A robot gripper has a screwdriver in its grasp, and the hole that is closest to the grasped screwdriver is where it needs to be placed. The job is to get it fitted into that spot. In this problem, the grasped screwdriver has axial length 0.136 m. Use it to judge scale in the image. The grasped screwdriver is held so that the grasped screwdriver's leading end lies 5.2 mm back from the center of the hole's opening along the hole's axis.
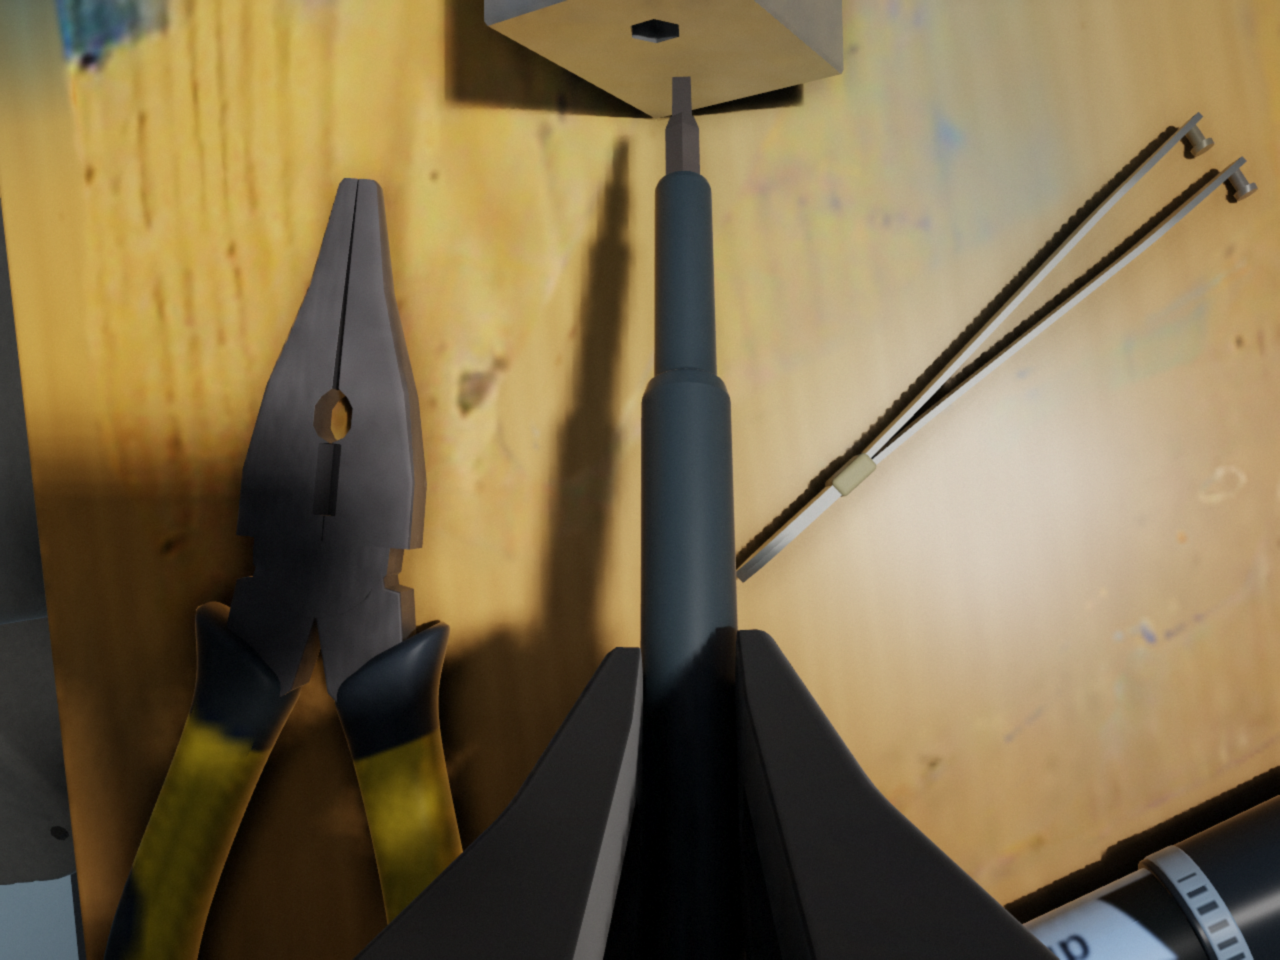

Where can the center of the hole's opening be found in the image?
(655, 31)
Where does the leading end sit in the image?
(681, 77)
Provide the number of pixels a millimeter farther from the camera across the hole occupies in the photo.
3.3
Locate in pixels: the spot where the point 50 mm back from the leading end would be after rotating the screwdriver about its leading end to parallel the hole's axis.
(688, 454)
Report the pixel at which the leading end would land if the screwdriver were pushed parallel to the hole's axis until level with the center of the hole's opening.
(680, 39)
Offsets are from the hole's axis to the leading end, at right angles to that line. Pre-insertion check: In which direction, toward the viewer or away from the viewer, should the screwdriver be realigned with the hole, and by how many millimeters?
Toward the viewer, 2.7 mm
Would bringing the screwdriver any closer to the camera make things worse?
No
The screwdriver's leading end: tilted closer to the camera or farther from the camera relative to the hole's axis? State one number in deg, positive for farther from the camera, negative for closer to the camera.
21
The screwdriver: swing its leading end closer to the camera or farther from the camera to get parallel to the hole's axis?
Closer
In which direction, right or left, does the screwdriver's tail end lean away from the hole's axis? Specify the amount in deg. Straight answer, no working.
0 deg
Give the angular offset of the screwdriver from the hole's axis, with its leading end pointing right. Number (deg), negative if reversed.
0
